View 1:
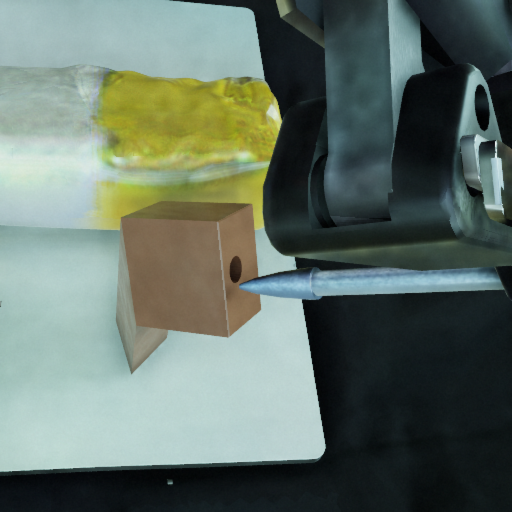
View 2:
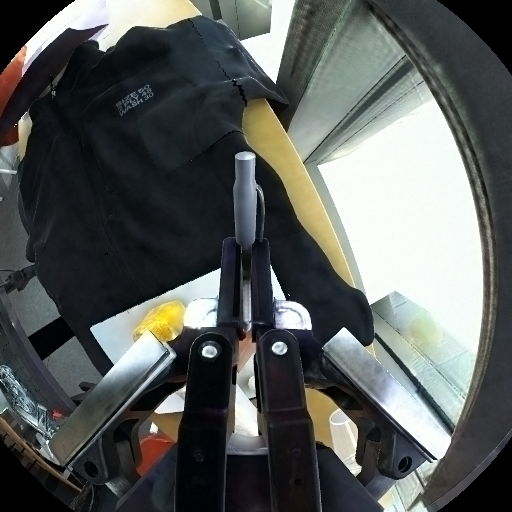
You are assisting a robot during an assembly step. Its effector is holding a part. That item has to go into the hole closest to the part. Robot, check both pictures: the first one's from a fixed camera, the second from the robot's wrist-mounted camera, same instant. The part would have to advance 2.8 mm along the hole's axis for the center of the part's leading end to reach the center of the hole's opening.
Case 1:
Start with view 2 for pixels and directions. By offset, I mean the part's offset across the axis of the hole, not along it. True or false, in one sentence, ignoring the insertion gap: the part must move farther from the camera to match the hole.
False, it must not move farther from the camera.

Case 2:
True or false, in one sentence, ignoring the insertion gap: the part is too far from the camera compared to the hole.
True, it is too far from the camera.

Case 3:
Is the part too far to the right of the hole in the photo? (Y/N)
Y

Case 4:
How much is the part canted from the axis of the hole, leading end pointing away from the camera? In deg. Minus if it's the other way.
+11

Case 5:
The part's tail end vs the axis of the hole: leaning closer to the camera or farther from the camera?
Closer

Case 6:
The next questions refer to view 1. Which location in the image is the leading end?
(240, 286)

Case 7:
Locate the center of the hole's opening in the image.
(235, 269)

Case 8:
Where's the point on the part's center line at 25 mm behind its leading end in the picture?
(304, 283)

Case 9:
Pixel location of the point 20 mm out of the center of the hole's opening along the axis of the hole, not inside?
(289, 273)

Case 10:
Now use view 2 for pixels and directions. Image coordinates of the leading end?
(246, 330)

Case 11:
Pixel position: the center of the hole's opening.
(240, 335)

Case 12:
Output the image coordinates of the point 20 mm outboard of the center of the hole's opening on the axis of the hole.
(240, 322)

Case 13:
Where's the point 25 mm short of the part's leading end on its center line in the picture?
(246, 319)

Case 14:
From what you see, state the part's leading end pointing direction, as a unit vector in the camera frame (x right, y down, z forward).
[-0.03, 0.62, 0.78]

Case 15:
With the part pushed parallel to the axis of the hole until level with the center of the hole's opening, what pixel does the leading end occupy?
(246, 332)

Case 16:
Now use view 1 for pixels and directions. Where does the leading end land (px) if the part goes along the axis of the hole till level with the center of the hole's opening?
(233, 285)
